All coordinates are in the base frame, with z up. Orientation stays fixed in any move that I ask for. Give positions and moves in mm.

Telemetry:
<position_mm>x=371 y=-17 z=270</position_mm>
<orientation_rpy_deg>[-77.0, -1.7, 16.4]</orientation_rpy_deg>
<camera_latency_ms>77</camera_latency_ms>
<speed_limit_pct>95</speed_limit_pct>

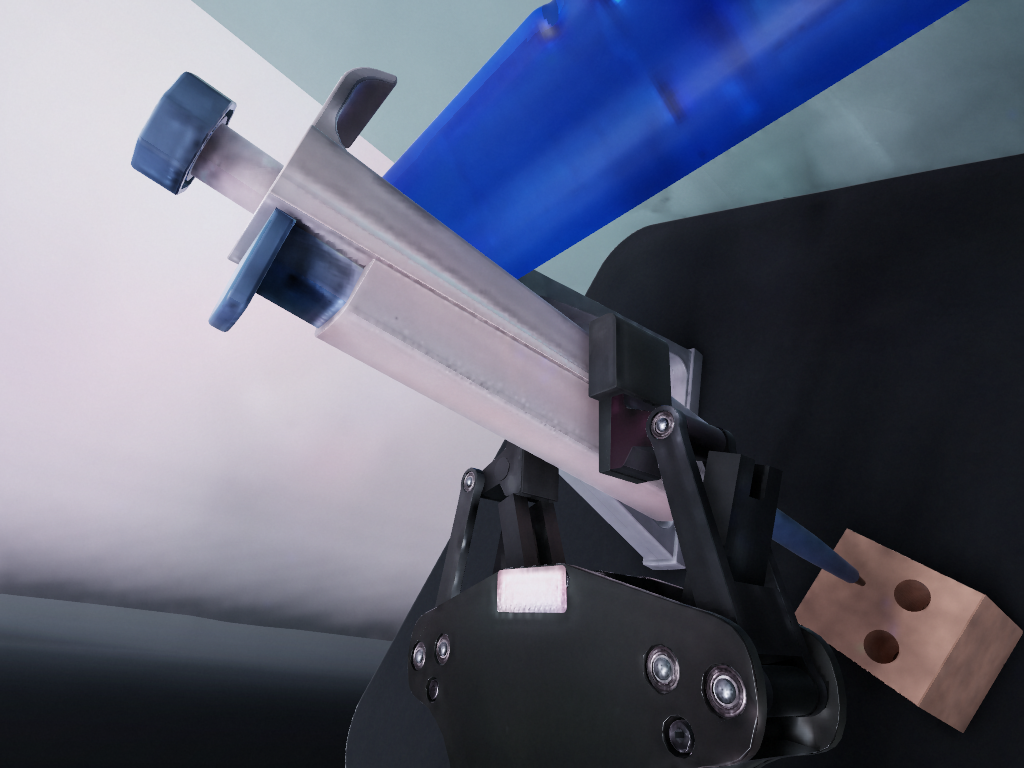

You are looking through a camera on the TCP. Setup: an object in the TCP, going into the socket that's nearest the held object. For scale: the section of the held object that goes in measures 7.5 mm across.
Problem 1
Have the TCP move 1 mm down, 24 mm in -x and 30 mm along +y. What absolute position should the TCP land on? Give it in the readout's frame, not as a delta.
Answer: x=347 y=13 z=269
